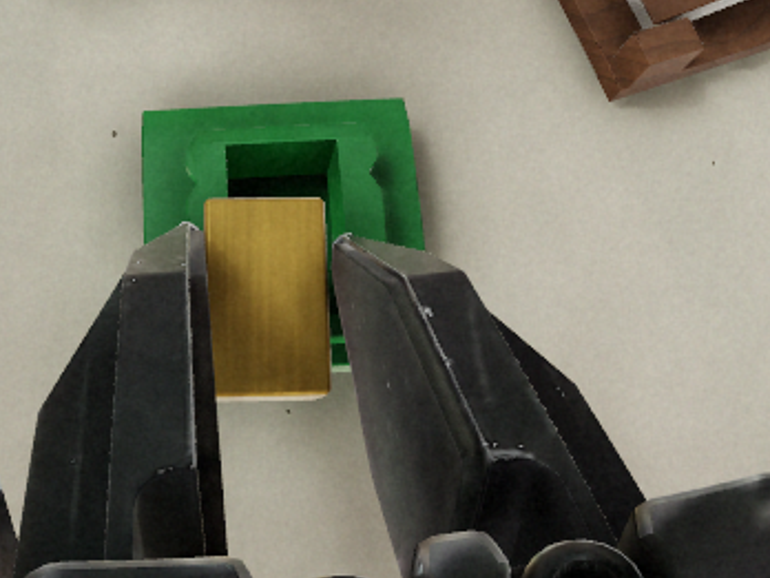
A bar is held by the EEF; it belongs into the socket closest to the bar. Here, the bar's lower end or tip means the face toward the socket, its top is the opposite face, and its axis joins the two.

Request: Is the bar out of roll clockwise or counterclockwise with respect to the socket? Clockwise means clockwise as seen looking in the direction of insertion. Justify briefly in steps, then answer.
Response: Across its lower end, its midline runs from (205, 311) to (316, 309)
Matched to the socket, that would run from (205, 313) to (316, 307)
So it's rolled about 2° clockwise
Final answer: Clockwise

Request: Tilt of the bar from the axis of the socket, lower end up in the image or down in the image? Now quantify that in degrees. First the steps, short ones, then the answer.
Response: Lower end at (261, 310)
10 mm back along its center line: (265, 299)
If it were straight, that would be at (263, 298)
The difference has a component of 1.1 px down in the image
At about 7.45 px/mm, that's 1.1 / 7.45 = 0.1 mm
Its top leans asin(0.1 / 10) = 1° that way, so its lower end points up in the image
Final answer: Up, 1°

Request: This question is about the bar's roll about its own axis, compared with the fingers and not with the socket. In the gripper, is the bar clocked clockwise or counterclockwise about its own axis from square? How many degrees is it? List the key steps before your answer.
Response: Across its lower end, its midline runs from (205, 311) to (316, 309)
Square in the fingers, that would run from (205, 314) to (316, 307)
So it's rolled about 3° clockwise
Final answer: Clockwise, 3°

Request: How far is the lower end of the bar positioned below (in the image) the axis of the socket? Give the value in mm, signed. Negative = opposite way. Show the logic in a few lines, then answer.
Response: Lower end at (261, 310), socket at (287, 227)
Gap along the axis ≈ 1.9 mm
Pushed straight in, it lands at (261, 313)
Its miss has a component of 85.3 px down in the image
Scale that way ≈ 6.61 px/mm
Offset = 85.3 / 6.61 = 12.9 mm
Final answer: 12.9
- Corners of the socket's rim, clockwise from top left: (224, 144), (337, 138), (353, 314), (233, 322)
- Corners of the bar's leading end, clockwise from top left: (204, 224), (313, 222), (319, 399), (206, 402)
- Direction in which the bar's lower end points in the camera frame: [0.00, 0.27, 0.96]
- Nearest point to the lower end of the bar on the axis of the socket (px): (288, 224)
